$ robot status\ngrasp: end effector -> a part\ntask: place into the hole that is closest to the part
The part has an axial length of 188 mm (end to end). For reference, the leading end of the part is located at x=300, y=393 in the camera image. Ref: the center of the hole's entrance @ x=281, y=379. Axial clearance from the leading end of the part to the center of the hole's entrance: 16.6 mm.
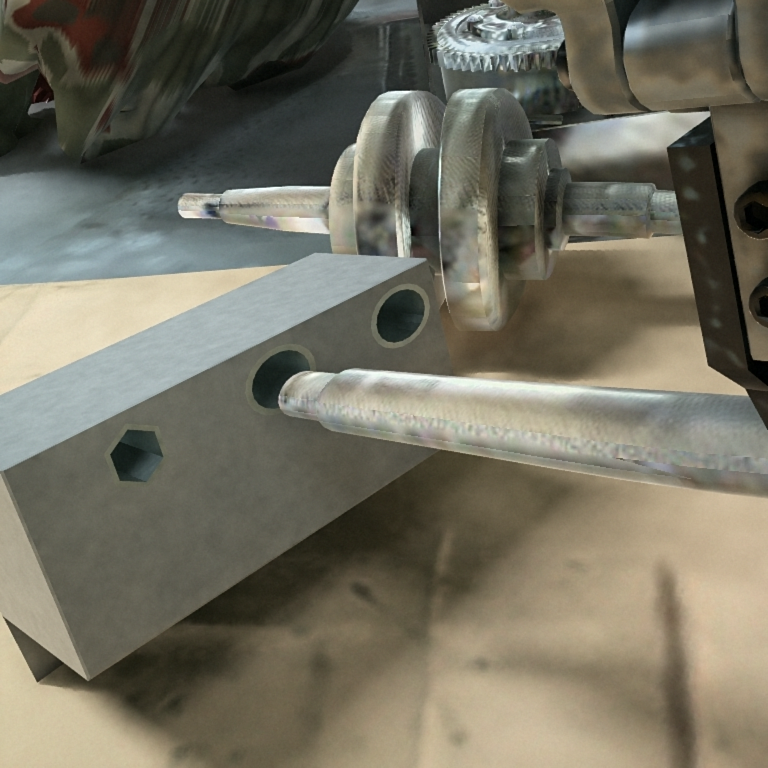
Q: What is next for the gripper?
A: Tilt the part's rear end 3° down in the image, pivoting on its leading end. Move the part 2.2 mm up in the image and 6.4 mm away from the camera. Then slide it straight in.
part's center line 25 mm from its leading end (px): x=374, y=402
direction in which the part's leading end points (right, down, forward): [-0.65, -0.06, 0.76]
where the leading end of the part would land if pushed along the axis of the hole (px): x=257, y=383
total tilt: 4°
